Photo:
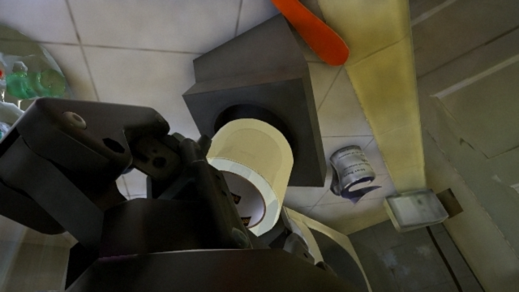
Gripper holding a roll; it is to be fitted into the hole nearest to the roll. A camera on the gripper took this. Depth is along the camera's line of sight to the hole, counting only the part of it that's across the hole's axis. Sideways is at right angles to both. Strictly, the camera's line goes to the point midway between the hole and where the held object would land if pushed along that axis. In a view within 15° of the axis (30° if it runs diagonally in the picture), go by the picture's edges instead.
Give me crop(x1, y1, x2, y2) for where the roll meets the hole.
crop(160, 60, 340, 240)
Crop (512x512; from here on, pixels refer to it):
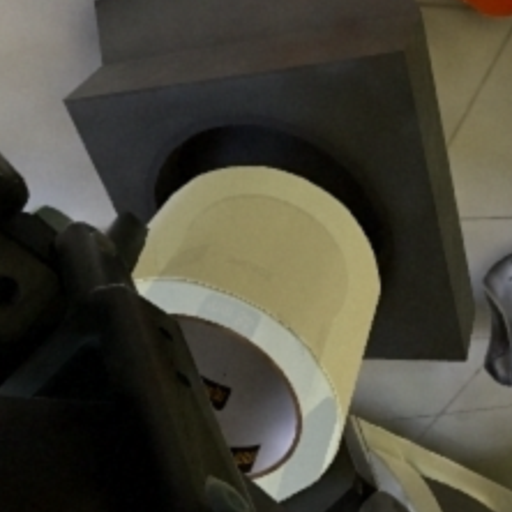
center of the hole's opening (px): [264, 230]
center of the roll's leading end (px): [263, 271]
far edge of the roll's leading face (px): [221, 347]
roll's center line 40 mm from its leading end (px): [208, 376]
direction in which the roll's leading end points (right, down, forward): [0.25, -0.51, 0.82]
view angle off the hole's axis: 42 degrees
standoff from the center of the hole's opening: 7.4 mm
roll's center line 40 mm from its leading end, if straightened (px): [200, 392]
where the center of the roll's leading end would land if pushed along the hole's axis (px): [272, 253]

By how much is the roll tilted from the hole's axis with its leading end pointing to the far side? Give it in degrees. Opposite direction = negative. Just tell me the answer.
8

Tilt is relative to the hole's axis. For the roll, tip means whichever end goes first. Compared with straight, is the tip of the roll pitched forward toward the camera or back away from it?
The tip is pitched back away from the camera.

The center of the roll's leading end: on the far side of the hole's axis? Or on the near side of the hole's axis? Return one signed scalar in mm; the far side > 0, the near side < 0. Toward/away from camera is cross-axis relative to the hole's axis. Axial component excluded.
5.7

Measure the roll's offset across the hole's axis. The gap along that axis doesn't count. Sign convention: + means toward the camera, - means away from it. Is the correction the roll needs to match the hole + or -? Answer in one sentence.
The correction is +.

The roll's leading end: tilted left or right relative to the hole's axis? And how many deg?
0 degrees
